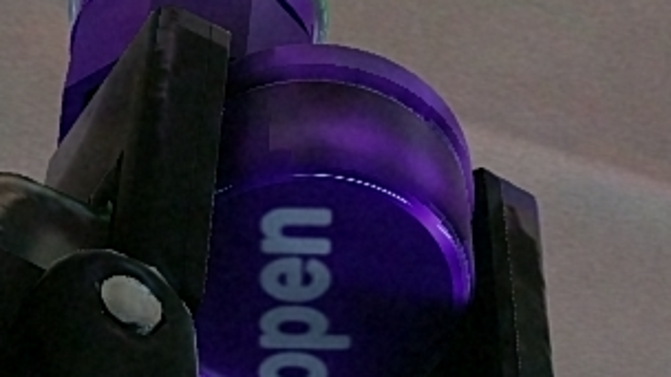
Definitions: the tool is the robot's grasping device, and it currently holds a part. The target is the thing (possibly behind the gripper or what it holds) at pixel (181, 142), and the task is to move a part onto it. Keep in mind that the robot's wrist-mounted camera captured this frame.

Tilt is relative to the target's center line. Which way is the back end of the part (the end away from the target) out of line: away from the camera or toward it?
Toward it
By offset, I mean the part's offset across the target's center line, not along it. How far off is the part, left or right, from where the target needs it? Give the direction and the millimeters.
12.5 mm right
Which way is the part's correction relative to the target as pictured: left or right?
Left
